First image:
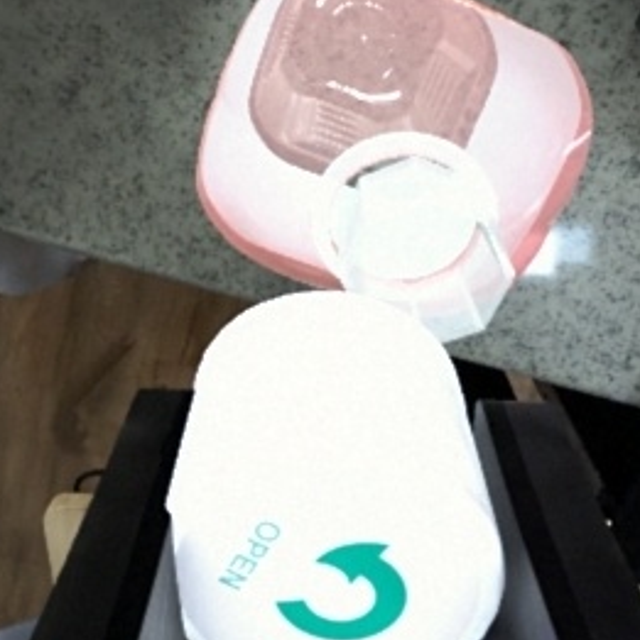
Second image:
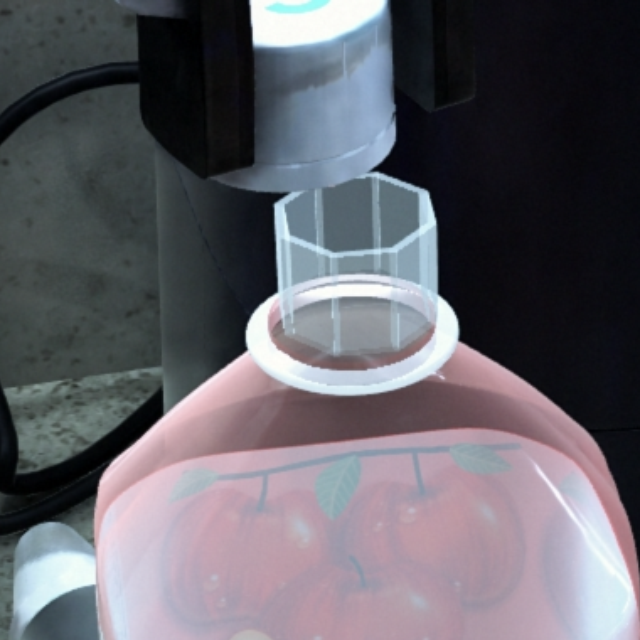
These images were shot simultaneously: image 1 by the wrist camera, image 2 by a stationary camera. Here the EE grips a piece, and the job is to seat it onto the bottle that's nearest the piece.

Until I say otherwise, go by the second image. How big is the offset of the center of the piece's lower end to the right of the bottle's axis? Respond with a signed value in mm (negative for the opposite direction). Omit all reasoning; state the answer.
-9.5

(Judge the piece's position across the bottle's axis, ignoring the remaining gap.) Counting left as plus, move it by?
-9.5 mm
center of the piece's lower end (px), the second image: (288, 139)
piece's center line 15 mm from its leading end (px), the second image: (284, 46)
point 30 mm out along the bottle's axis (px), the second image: (350, 36)
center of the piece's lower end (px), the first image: (326, 403)
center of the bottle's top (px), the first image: (426, 275)
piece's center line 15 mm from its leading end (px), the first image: (324, 507)

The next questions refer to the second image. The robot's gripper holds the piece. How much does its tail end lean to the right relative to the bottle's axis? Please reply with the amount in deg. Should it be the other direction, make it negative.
0.4
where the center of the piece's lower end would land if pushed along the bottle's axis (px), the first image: (328, 313)
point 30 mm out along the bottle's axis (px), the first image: (467, 416)
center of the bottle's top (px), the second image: (355, 214)

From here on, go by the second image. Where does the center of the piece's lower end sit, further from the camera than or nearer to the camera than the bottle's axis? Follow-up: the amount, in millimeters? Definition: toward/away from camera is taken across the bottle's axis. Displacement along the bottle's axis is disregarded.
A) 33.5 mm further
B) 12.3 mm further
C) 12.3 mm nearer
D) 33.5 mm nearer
C

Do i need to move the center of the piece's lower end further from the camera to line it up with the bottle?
yes
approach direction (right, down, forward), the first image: [0.06, -0.33, 0.94]
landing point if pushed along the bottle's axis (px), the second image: (293, 260)
